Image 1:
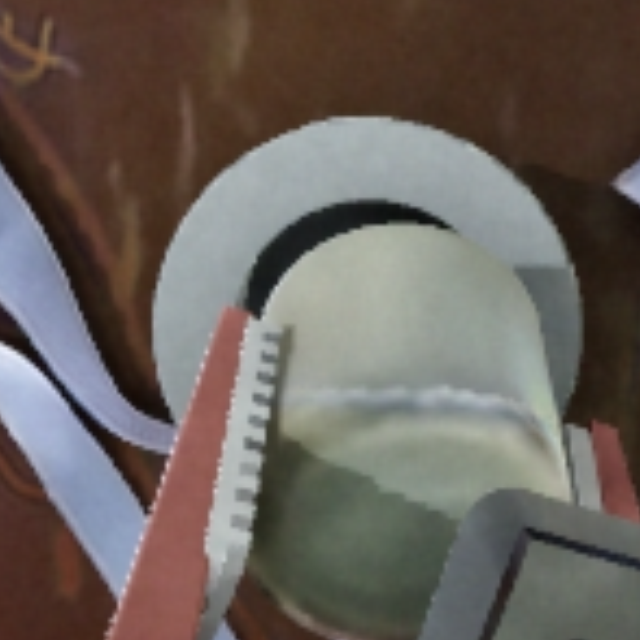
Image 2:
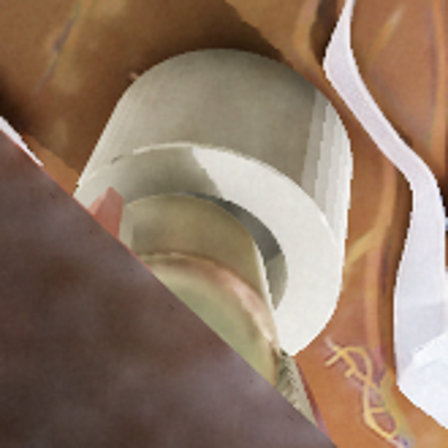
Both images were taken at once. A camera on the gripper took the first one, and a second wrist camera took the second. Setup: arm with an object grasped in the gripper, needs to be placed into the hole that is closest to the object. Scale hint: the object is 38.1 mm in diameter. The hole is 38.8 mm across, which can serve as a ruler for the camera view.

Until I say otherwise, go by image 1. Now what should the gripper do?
Swing the object's tail end 20.9 degrees up in the image, pivoting on its leading end. Shift the object 4.1 mm left. Then guide it straight in.
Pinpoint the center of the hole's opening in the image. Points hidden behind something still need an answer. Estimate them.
(370, 337)
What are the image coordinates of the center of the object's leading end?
(400, 344)
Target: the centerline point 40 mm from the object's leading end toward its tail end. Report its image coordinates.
(403, 528)
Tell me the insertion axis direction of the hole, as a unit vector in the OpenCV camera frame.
[-0.06, -0.23, 0.97]
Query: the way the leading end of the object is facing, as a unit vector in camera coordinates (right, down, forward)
[-0.03, -0.56, 0.83]
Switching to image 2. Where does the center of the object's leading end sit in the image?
(172, 281)
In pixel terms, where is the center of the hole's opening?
(196, 269)
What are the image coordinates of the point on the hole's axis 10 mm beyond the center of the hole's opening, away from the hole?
(187, 298)
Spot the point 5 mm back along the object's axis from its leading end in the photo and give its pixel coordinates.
(171, 289)
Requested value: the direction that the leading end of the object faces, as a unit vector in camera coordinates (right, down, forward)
[0.02, -0.30, 0.95]
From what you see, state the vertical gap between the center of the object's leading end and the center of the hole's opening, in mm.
6.8 mm
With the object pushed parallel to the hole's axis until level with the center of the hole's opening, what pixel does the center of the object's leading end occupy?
(178, 262)
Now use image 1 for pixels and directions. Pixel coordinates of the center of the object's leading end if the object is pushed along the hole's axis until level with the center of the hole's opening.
(398, 336)
